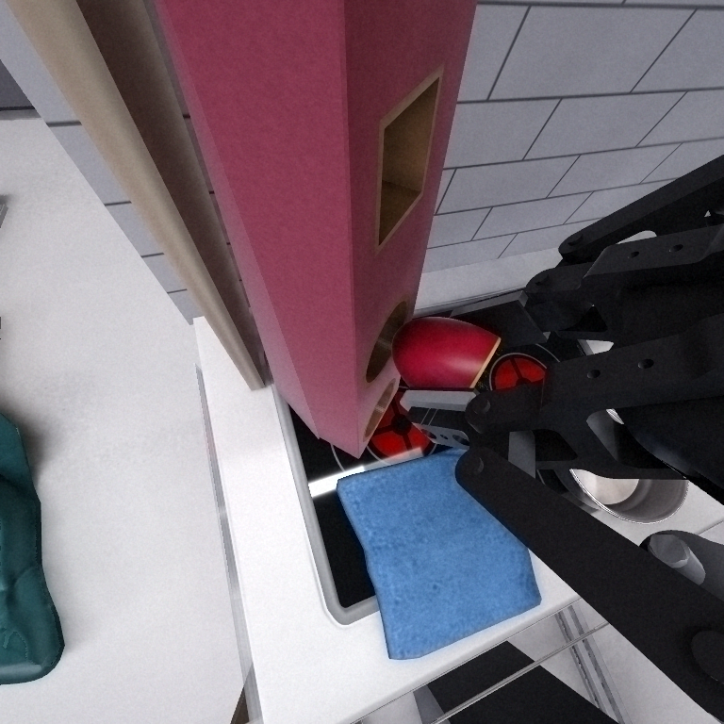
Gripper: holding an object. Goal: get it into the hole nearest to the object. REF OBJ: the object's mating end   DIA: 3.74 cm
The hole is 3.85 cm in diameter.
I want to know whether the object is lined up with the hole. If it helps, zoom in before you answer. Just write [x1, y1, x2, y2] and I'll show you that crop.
[350, 260, 530, 440]
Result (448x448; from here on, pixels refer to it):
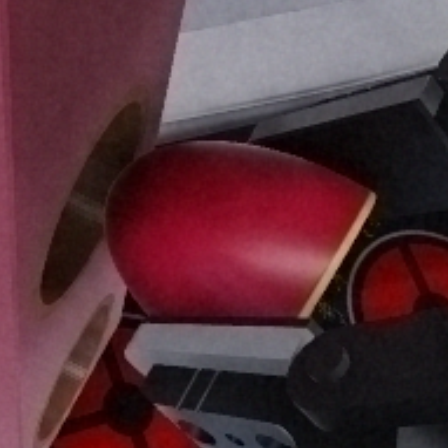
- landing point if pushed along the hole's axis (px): (110, 183)
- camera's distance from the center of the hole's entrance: 14.5 cm
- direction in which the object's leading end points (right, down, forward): [-0.82, -0.50, 0.28]
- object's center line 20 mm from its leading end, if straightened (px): (216, 230)
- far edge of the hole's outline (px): (112, 212)
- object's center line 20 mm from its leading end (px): (211, 239)

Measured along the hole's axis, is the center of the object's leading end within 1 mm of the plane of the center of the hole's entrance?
yes
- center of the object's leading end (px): (113, 184)

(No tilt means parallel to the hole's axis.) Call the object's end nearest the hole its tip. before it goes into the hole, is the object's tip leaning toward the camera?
no

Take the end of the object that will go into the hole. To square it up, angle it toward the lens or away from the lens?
Toward the lens

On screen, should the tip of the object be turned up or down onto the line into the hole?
down

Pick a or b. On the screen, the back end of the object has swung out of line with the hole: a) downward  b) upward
a

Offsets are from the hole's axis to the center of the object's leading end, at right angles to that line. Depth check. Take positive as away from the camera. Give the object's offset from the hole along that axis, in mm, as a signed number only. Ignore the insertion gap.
+5.8

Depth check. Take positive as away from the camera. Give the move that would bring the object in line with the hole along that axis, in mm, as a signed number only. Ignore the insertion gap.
-5.8
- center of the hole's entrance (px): (93, 205)
